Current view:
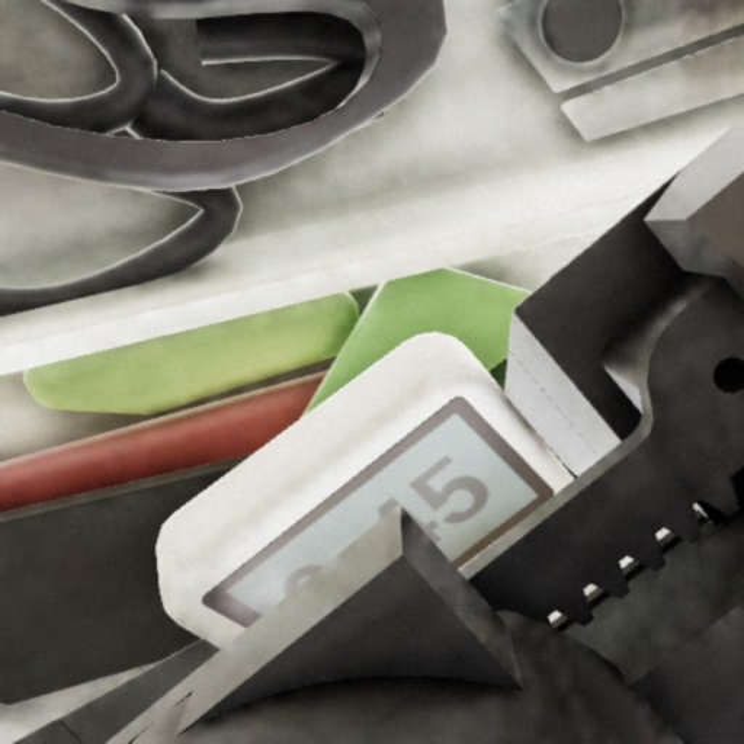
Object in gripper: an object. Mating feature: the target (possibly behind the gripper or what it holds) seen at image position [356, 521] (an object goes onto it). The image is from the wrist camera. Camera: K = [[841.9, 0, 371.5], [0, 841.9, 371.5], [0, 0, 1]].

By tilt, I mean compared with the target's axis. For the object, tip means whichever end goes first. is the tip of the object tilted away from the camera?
no
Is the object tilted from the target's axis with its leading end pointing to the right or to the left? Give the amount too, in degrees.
2° left
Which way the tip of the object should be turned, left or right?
It should be turned to the right.
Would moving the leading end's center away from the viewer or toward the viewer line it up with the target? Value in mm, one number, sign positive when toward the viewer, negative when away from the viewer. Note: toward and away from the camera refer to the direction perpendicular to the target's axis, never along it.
-14.1
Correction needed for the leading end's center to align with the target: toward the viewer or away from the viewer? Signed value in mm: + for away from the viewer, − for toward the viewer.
14.1
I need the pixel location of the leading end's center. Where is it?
(365, 497)
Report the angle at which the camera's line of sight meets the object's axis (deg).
39
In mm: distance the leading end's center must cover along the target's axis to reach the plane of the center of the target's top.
19.8 mm
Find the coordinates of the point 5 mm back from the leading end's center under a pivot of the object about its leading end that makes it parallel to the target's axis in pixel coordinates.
(368, 506)
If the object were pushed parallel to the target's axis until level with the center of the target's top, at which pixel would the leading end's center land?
(351, 463)
